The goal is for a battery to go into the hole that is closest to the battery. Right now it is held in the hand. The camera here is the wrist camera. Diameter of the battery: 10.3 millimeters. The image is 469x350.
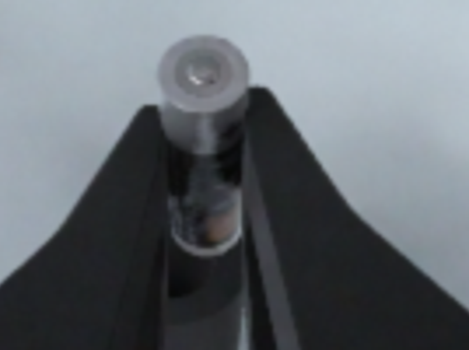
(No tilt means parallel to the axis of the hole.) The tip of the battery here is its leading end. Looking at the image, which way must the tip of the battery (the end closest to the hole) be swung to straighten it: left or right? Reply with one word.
left
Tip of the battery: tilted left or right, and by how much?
Right by 2°
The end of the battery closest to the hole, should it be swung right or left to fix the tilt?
It should be swung left.
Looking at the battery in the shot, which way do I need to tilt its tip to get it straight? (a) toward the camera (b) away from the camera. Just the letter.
a
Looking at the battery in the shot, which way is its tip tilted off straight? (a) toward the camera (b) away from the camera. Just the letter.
b
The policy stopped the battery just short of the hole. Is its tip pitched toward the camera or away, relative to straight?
Its tip is pitched away from the camera.
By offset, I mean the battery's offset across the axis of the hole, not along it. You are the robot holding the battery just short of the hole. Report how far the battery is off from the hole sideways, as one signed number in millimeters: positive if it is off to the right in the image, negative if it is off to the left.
+5.8 mm
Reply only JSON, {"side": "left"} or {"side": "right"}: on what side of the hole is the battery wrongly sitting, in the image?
{"side": "right"}
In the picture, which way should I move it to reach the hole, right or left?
left
